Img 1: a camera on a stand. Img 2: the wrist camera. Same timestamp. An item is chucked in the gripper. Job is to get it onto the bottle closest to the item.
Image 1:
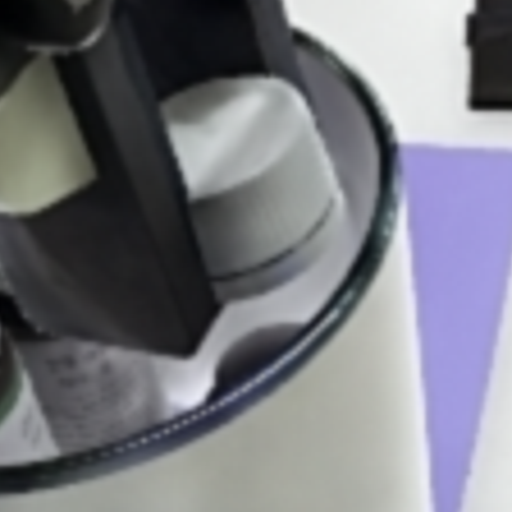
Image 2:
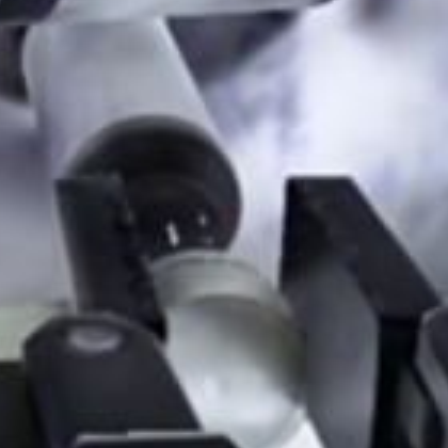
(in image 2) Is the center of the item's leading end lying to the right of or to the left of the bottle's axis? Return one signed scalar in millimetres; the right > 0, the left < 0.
-0.1
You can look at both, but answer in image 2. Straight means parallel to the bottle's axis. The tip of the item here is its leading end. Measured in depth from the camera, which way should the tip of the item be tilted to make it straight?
Toward the camera
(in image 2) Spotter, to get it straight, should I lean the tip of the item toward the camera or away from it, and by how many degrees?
Toward the camera, 9.9°
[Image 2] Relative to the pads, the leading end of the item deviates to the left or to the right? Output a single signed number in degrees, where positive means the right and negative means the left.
0.0
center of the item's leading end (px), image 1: [247, 234]
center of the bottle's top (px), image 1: [280, 371]
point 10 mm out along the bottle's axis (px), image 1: [268, 313]
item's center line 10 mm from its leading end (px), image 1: [216, 160]
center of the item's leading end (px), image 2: [195, 339]
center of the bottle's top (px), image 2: [164, 248]
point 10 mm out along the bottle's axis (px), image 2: [178, 287]
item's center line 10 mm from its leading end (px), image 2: [211, 374]
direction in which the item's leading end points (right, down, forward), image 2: [-0.06, -0.32, 0.95]
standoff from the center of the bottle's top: 22.2 mm
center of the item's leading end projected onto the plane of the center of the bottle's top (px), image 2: [162, 245]
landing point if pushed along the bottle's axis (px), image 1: [277, 372]
